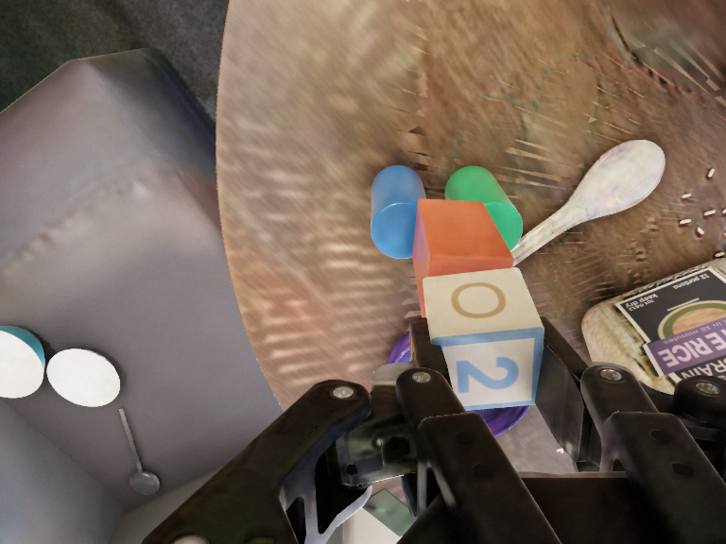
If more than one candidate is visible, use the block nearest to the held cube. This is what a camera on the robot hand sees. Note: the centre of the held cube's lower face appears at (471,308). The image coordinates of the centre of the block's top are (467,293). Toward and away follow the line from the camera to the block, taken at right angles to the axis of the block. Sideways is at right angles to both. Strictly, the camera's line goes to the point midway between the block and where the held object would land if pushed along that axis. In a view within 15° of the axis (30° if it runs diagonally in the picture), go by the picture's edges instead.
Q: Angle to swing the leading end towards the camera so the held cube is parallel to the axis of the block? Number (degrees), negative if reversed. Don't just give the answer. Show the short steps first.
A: If it were straight, the held cube would be seen about 33° from end-on
It's seen about 39° from end-on
Its tail end leans 39 - 33 = 6° away from the camera, so its leading end points towards the camera
Answer: -6
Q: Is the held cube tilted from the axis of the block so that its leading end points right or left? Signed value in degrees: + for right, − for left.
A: 2
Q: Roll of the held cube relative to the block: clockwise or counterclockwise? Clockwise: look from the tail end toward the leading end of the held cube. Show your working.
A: Across its leading end, its midline runs from (425,313) to (518,303)
Matched to the block, that would run from (425,306) to (517,310)
So it's rolled about 11° counterclockwise
Answer: counterclockwise
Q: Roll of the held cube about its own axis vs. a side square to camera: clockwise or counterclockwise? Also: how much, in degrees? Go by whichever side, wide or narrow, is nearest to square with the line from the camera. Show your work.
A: Across its leading end, its midline runs from (425,313) to (518,303)
Square to the camera, that would run from (426,318) to (517,297)
So it's rolled about 9° clockwise
Answer: clockwise, 9°
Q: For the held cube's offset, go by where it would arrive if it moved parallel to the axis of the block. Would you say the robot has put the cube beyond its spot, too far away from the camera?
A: No
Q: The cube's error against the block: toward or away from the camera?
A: Toward
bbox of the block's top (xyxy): [422, 253, 516, 329]
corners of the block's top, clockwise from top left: (430,253), (516,258), (501,329), (422,325)
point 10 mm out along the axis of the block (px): (472,307)
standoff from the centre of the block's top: 14.9 mm
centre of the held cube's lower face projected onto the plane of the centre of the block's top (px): (464,286)
